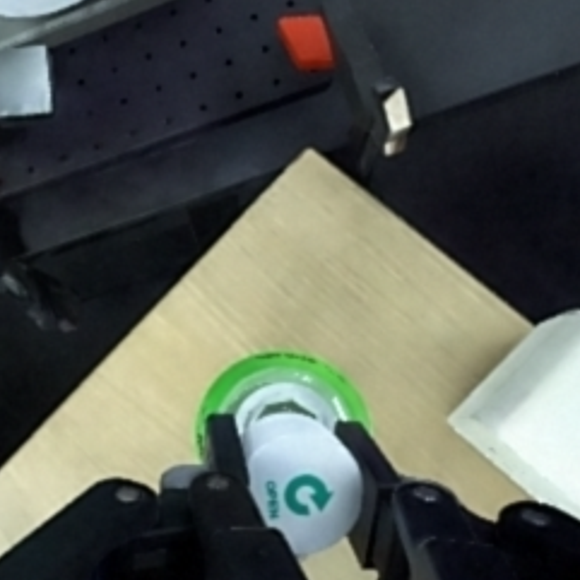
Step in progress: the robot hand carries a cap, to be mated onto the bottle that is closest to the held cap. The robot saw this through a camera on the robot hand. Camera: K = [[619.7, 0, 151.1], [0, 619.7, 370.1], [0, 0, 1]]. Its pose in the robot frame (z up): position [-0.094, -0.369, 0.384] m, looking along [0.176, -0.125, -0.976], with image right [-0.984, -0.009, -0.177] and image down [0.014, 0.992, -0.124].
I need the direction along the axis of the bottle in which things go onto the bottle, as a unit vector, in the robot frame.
[0.00, 0.00, -1.00]
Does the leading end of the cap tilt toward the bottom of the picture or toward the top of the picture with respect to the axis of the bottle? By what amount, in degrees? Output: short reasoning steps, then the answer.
Leading end at [284, 467]
20 mm back along its center line: [300, 494]
If it were straight, that would be at [287, 470]
The difference has a component of 24.3 px toward the bottom of the picture
At about 4.42 px/mm, that's 24.3 / 4.42 = 5.5 mm
Its tail end leans asin(5.5 / 20) = 16° that way, so its leading end points toward the top of the picture
Final answer: 16° up
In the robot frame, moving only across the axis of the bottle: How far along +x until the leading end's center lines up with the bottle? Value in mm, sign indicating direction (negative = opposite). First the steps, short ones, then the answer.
Move right ≈ 1.6 mm, along [-1.00, -0.01, 0.00]
Move toward the bottom of the picture ≈ -9.3 mm, along [-0.01, 1.00, 0.00]
x: 1.6 × -1.0 + -9.3 × -0.01 = -1.5 mm
Final answer: -1.5
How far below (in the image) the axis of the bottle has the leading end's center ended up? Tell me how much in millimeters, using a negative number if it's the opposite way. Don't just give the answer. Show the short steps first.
Leading end at [284, 467], bottle at [287, 433]
Gap along the axis ≈ 12.9 mm
Pushed straight on, it lands at [283, 466]
Its miss has a component of 33.1 px toward the bottom of the picture
Scale that way ≈ 3.57 px/mm
Offset = 33.1 / 3.57 = 9.3 mm
Final answer: 9.3
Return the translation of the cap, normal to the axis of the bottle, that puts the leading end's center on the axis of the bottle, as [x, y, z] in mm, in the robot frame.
[-1.5, -9.3, 0.0]
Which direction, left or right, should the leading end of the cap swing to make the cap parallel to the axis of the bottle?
right
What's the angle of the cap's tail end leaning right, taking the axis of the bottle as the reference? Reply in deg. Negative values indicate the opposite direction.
8
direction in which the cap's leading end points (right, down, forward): [0.03, -0.15, 0.99]
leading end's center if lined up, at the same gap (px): [289, 432]
